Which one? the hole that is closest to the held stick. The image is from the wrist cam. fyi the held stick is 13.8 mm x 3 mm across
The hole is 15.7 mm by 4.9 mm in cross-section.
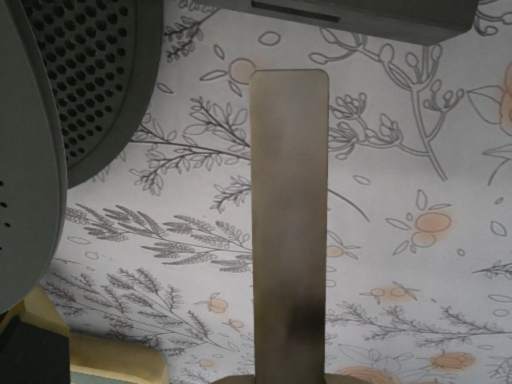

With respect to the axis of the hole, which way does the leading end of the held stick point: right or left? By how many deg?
11° left
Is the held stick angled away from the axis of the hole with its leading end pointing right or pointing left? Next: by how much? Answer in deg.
11° left
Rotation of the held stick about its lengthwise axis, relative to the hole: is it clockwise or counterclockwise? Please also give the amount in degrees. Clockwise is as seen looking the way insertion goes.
2° clockwise
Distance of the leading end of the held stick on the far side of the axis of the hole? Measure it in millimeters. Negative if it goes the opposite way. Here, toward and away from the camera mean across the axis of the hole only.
-2.7
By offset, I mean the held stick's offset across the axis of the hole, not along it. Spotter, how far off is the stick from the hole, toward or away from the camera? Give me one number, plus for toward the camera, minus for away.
+2.7 mm
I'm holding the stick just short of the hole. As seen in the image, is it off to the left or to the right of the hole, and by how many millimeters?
To the right, 0.7 mm
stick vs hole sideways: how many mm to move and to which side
0.7 mm, left
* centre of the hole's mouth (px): (295, 12)
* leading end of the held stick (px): (288, 69)
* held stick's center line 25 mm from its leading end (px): (288, 210)
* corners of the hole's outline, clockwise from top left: (250, 0), (341, 17), (337, 23), (251, 7)
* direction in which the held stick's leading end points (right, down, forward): [-0.02, -0.98, -0.20]
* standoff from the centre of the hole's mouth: 9.9 mm
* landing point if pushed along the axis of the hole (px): (300, 9)
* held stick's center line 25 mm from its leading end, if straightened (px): (262, 207)
